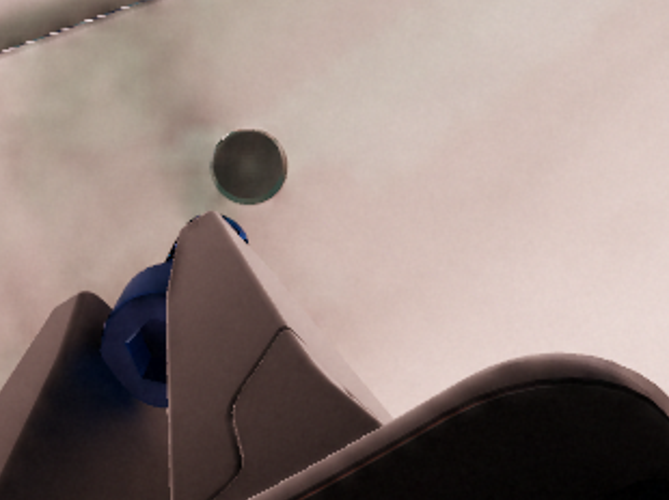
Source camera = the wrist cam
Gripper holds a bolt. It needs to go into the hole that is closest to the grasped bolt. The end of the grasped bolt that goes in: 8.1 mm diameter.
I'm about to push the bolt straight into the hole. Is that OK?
Not yet. Tilt the bolt's tail end 8 degrees right and 17 degrees up in the image, pivoting on its leading end. Move the bolt 4.1 mm right and 8.9 mm up in the image. Then push it straight in.
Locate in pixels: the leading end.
(213, 244)
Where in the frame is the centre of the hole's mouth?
(249, 166)
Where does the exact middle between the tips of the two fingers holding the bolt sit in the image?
(164, 296)
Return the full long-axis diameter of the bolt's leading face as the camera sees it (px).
71
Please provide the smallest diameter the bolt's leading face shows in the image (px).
64
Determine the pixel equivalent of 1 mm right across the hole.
8.5
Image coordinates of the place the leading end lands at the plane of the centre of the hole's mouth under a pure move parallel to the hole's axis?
(214, 240)
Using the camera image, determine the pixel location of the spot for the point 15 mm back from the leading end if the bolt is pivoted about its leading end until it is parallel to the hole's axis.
(211, 256)
